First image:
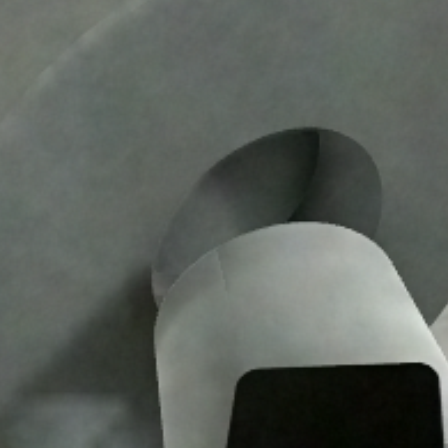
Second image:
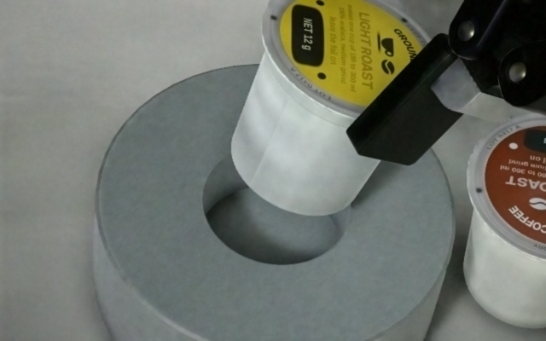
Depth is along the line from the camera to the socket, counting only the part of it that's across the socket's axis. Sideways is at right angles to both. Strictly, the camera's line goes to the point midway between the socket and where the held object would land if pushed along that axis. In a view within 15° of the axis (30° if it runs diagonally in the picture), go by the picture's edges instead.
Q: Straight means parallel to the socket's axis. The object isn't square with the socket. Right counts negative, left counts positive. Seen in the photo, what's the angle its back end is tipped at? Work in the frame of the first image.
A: 16°
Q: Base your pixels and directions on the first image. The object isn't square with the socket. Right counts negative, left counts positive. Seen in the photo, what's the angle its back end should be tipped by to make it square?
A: -16°
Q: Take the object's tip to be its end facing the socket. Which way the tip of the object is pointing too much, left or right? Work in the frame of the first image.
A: It points too much to the right.
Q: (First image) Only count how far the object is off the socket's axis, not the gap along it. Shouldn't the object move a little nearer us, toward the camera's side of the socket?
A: Yes
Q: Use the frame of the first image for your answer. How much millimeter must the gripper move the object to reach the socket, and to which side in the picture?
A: 6.4 mm to the right
